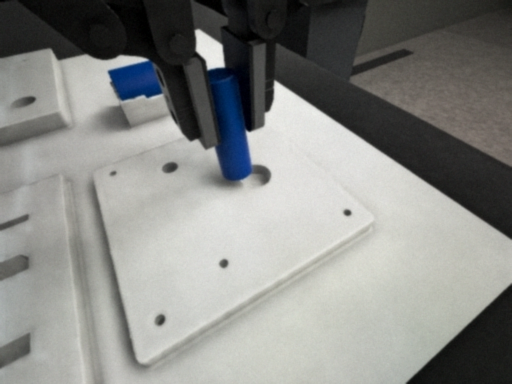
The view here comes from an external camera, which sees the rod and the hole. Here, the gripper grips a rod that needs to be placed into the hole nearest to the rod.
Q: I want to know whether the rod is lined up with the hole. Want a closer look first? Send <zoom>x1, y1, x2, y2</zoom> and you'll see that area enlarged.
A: <zoom>120, 80, 290, 250</zoom>
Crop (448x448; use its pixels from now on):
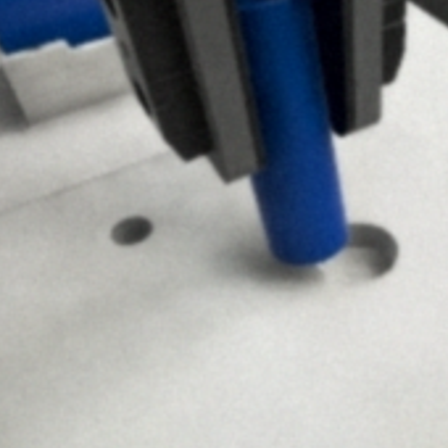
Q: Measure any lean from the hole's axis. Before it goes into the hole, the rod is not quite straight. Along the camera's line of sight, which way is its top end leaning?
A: Away from the camera
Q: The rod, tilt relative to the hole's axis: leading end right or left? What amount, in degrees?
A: right, 4°
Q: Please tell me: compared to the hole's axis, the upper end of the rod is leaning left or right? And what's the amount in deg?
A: left, 4°
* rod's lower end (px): (309, 240)
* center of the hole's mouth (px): (356, 250)
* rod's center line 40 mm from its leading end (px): (265, 45)
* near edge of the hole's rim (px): (359, 281)
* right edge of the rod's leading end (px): (349, 234)
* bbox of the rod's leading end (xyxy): [269, 215, 349, 267]
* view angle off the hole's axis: 46°
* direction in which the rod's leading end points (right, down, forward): [0.12, 0.72, 0.69]
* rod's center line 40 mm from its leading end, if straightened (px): (284, 53)
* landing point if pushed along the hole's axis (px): (311, 260)
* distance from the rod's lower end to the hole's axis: 9 mm
